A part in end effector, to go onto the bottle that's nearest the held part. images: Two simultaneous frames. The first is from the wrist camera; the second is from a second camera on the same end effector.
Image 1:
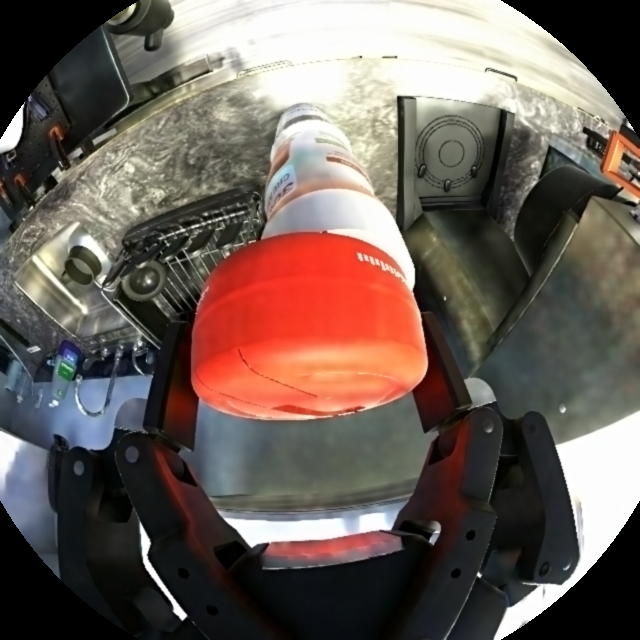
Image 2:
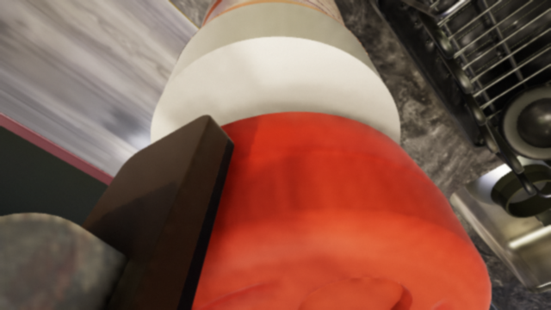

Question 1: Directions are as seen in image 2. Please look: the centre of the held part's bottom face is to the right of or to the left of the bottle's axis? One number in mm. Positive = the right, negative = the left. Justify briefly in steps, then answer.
Leading end at (286,228), bottle at (276,157)
Gap along the axis ≈ 11.8 mm
Pushed straight on, it lands at (284,198)
Its miss has a component of 6.0 px to the right
Scale that way ≈ 3.41 px/mm
Offset = 6.0 / 3.41 = 1.8 mm
Answer: 1.8
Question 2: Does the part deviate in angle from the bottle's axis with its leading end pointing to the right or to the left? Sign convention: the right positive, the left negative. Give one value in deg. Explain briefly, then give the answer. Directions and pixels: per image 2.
Leading end at (286,228)
20 mm back along its center line: (297,296)
If it were straight, that would be at (290,298)
The difference has a component of 6.8 px to the right
At about 4.47 px/mm, that's 6.8 / 4.47 = 1.5 mm
Its rear end leans asin(1.5 / 20) = 4° that way, so its leading end points to the left
Answer: -4
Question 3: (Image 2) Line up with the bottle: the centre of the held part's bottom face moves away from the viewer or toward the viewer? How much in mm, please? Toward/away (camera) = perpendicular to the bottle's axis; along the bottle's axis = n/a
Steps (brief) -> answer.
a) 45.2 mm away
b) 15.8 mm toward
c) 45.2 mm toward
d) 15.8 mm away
Image 2: leading end at (286,228), bottle at (276,157)
Image 1: leading end at (304,313), bottle at (337,298)
Let g be the gap along the axis, d the offset away from image 2's camera, and s the offset to the right in image 2
s ≈ 1.7 mm
In image 2 it looks 19.7 mm out along the axis: 0.6 g + 0.8 d - 0.01 s = 19.7
In image 1 it looks 3.1 mm out along the axis: 0.77 g - 0.43 d + 0.46 s = 3.1
Solving: g = 11.8 mm, d = 15.8 mm
Answer: b
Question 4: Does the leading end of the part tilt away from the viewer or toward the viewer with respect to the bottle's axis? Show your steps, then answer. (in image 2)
If it were straight, the part would be seen about 50° from end-on
It's seen about 48° from end-on
Its rear end leans 50 - 48 = 2° toward the viewer, so its leading end points away from the viewer
Answer: Away
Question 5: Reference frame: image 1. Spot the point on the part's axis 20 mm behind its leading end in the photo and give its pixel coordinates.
(308,366)
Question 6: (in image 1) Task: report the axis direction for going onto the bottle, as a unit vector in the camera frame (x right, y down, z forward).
[-0.10, -0.81, 0.58]
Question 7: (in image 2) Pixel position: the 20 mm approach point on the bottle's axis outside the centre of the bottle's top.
(278,211)
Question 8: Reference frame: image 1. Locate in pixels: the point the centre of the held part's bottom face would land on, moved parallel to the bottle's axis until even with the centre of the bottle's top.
(302,289)
